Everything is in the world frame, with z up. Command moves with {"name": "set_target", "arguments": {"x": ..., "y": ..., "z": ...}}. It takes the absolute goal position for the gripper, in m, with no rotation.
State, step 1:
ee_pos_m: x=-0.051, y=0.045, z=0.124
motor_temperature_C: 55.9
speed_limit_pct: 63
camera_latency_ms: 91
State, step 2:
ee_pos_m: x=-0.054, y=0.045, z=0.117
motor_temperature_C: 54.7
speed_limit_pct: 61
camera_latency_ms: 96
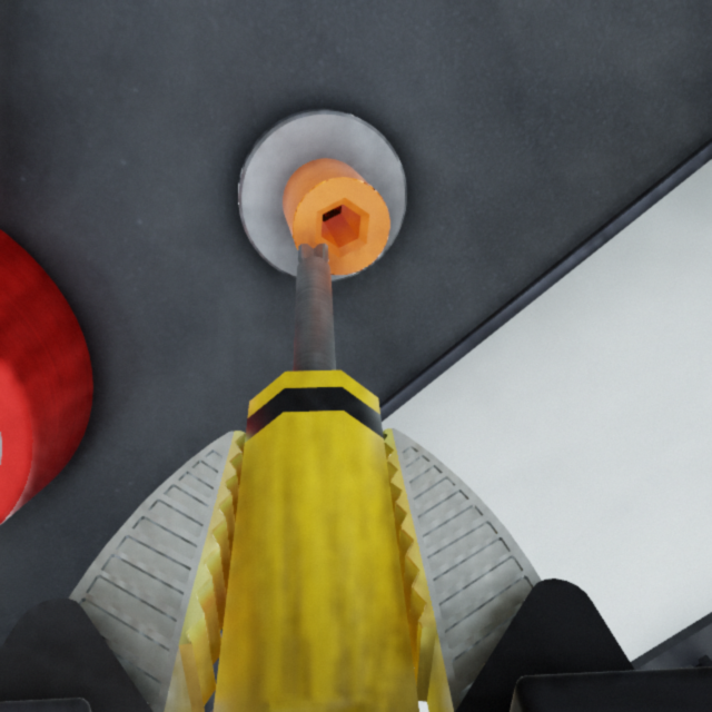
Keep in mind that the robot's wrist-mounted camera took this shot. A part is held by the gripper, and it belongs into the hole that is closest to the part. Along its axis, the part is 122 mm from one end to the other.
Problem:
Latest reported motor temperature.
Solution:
54.7 C
